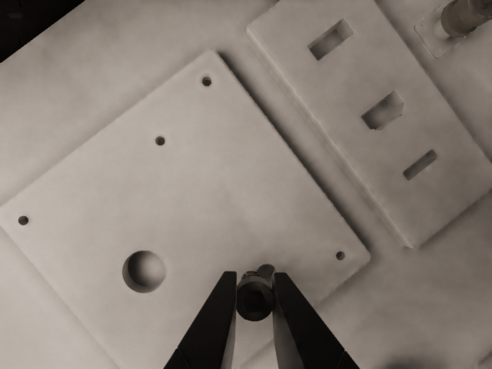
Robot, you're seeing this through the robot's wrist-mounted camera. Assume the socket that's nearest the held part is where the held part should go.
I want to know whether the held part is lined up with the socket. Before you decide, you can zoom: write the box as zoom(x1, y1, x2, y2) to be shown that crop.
zoom(200, 240, 300, 340)
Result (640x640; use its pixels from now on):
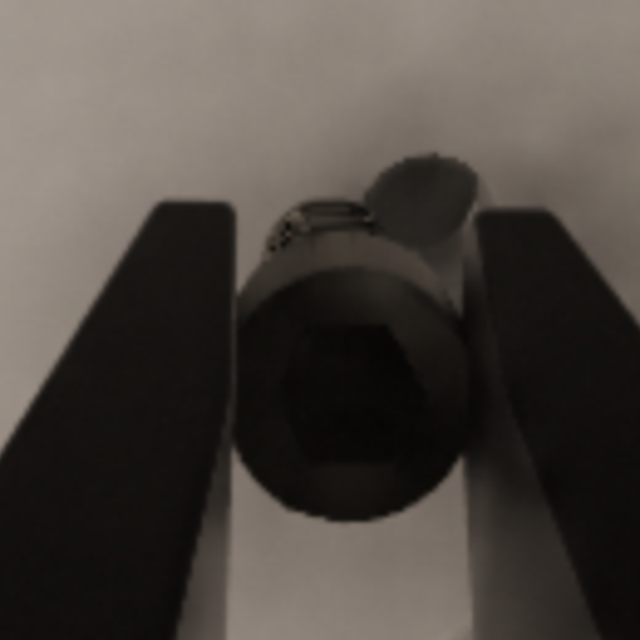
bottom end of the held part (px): (326, 260)
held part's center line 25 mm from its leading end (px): (347, 375)
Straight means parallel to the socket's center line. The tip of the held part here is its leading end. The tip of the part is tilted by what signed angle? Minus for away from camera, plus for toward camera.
-5°
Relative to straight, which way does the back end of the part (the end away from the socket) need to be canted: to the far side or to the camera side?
Far side
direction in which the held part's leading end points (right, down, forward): [-0.03, 0.05, 1.00]
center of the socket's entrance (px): (429, 224)
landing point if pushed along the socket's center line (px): (322, 246)
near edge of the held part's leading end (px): (305, 197)
